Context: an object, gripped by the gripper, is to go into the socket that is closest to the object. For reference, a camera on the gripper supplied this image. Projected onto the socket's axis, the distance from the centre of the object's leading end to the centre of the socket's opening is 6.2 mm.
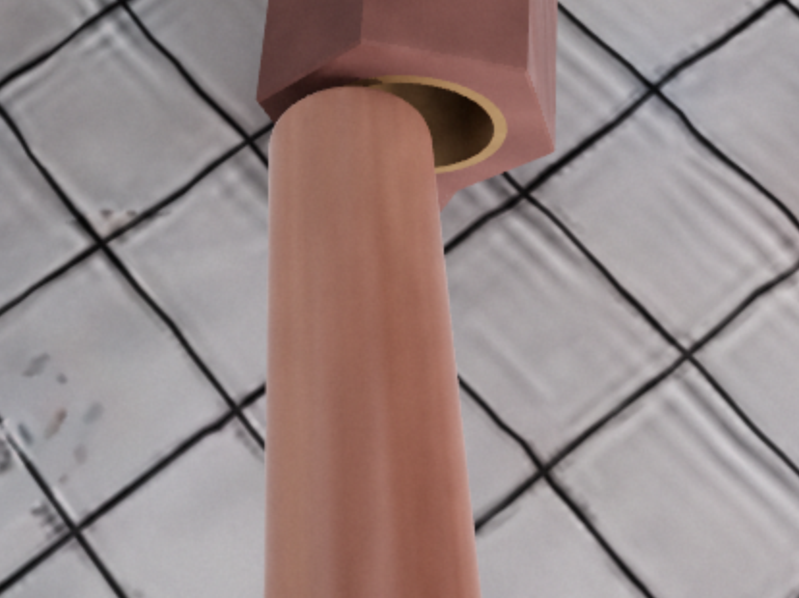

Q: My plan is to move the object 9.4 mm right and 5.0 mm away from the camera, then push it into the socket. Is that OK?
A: No. Tilt the object's rear end 6° left and 16° away from the camera, pivoting on its leading end. Then make that move, and push it straight in.
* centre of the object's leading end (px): (350, 142)
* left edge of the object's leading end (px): (269, 142)
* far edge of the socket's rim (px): (403, 168)
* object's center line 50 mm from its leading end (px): (363, 409)
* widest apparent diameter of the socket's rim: 171 px
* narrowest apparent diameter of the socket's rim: 85 px
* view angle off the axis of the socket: 60°
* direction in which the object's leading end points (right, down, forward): [-0.04, -0.80, 0.60]
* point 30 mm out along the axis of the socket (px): (396, 295)
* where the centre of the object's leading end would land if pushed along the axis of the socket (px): (353, 109)
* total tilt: 17°
